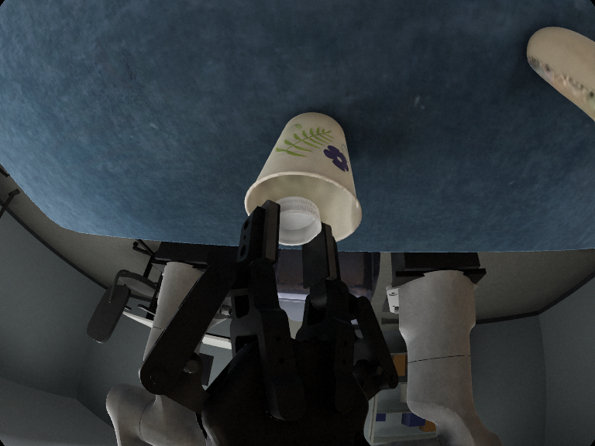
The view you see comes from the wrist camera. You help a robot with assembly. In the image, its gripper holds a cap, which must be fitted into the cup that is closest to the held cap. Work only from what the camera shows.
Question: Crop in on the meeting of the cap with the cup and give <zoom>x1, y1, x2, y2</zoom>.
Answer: <zoom>170, 80, 420, 330</zoom>
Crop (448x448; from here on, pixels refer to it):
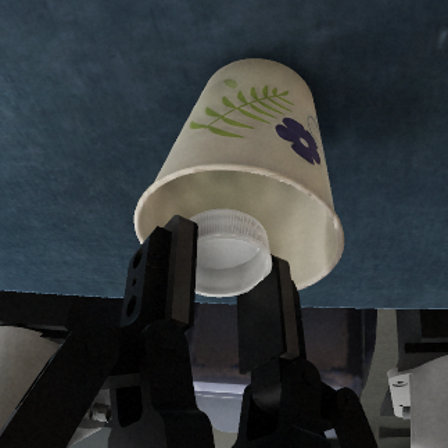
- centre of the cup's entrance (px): [237, 242]
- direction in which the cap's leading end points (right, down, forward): [-0.06, -0.77, 0.64]
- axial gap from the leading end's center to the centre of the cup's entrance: 3.0 mm
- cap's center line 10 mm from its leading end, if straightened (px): [216, 262]
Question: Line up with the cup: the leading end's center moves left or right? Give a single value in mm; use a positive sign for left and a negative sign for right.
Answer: -6.0
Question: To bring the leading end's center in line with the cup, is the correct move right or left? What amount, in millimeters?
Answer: right, 6.0 mm
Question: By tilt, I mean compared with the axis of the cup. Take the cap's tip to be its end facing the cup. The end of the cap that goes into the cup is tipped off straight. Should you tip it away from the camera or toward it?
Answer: toward
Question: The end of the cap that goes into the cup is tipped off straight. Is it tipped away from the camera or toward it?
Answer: away
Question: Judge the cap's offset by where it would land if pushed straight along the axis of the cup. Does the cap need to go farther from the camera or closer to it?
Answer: Farther from the camera, by 4.9 mm.
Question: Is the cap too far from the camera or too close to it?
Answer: Too close to the camera, by 4.9 mm.
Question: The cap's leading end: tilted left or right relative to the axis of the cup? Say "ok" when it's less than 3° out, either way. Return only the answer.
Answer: left
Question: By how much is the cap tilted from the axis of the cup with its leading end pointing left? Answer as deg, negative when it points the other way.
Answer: +10
